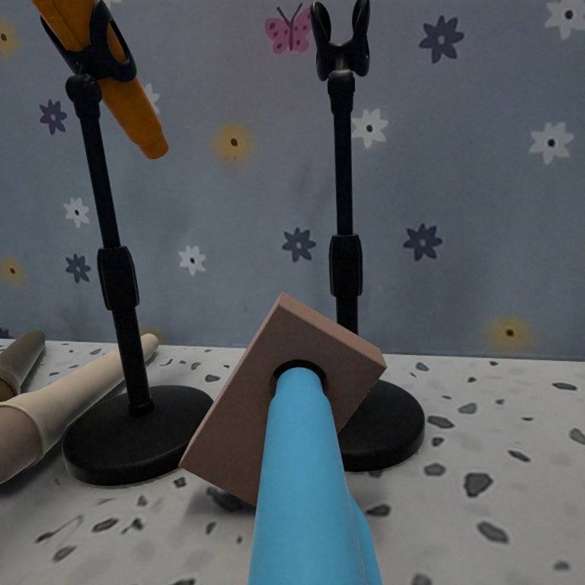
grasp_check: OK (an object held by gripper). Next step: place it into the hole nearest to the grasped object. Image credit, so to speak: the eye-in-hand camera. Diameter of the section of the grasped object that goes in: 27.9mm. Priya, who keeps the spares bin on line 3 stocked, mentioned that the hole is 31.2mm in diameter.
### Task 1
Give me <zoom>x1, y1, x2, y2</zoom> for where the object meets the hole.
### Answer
<zoom>170, 300, 440, 570</zoom>
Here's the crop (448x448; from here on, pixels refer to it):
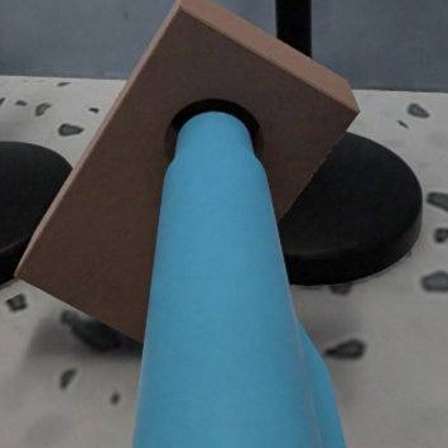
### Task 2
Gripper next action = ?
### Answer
Tilt the object's tail end 4 deg left and 5 deg to the near side, pivoting on its leading end. Shift the object 2 mm to the far side. Then slide it straight in.
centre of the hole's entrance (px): x=214, y=144
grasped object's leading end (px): x=213, y=141
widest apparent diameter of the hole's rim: 100 px
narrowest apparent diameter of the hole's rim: 90 px
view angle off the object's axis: 34 deg
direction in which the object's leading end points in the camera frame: [-0.01, -0.34, 0.94]
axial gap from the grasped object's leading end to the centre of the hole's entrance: 1 mm
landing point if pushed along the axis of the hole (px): x=213, y=139
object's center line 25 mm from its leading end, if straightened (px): x=210, y=186
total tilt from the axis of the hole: 6 deg
